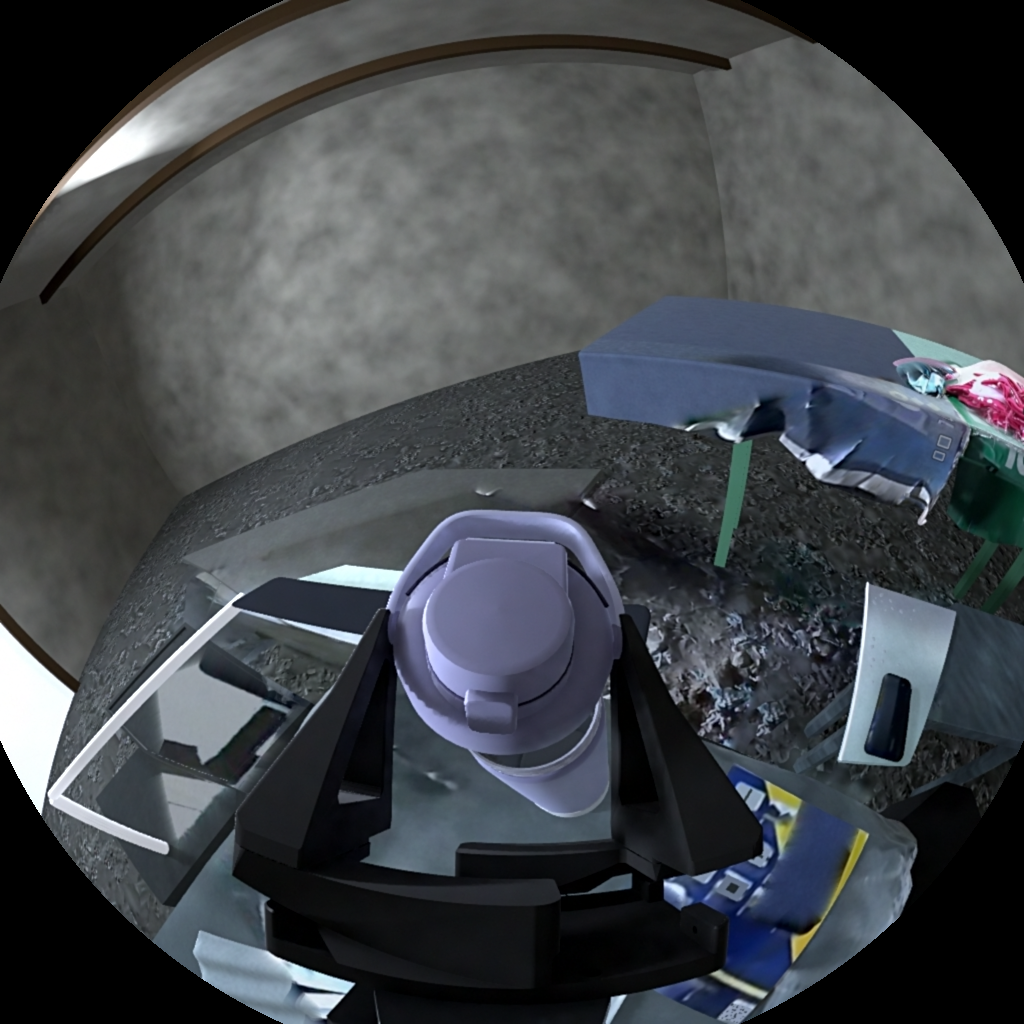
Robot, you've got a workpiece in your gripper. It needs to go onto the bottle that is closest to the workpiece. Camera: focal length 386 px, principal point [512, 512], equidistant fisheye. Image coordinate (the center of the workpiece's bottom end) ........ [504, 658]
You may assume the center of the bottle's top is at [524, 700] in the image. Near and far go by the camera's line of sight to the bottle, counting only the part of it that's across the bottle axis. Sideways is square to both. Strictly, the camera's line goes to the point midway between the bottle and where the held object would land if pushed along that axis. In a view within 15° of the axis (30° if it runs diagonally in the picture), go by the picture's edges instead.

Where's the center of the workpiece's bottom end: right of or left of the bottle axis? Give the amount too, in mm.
1 mm right

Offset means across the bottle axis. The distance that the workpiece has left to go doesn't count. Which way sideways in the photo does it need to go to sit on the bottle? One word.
left

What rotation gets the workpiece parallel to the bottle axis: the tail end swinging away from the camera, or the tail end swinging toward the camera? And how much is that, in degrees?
5° away

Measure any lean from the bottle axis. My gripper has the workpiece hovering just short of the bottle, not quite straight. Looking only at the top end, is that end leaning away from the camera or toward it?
Toward the camera.

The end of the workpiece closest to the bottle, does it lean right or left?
It leans left.

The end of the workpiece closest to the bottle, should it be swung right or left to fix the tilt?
It should be swung right.

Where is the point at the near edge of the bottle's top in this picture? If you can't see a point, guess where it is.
[559, 763]

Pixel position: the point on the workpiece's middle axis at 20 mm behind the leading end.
[503, 627]

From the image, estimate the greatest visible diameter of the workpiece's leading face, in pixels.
201

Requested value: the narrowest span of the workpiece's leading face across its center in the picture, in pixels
172

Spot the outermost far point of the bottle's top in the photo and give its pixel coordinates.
[496, 646]

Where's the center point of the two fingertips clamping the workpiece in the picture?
[503, 621]

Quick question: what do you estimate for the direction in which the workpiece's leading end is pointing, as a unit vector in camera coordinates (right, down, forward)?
[0.00, 0.77, 0.64]

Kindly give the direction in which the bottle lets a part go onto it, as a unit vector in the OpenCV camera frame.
[0.22, 0.75, 0.62]

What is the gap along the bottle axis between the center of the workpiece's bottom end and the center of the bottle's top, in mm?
40

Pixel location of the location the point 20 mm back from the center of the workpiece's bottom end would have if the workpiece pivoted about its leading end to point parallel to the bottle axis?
[489, 627]

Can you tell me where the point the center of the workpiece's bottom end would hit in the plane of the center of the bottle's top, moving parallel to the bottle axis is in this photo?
[526, 700]
